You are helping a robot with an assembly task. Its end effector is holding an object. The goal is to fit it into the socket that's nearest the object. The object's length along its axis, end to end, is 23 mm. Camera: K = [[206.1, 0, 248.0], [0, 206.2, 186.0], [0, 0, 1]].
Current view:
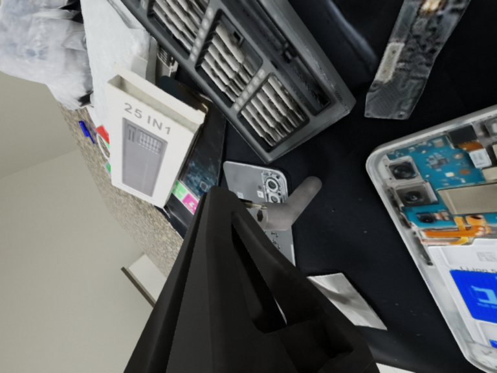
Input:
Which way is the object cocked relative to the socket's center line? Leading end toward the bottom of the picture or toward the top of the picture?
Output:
Down

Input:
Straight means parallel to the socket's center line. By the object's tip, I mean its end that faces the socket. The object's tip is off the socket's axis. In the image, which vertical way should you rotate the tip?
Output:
Up

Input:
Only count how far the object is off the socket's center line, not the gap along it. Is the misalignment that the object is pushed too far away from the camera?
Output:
No

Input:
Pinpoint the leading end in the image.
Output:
[266, 208]

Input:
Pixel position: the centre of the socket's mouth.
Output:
[259, 215]

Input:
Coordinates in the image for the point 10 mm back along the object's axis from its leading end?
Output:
[249, 204]

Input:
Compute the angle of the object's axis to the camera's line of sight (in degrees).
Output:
64

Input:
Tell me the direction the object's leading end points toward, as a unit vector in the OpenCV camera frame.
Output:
[0.91, 0.23, 0.33]

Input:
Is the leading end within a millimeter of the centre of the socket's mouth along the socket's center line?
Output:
Yes

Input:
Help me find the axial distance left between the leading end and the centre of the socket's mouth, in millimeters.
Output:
0.7

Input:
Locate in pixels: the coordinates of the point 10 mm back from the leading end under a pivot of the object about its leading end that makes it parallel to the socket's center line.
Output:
[249, 207]

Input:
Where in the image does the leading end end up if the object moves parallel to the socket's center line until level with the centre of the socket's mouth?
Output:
[267, 208]
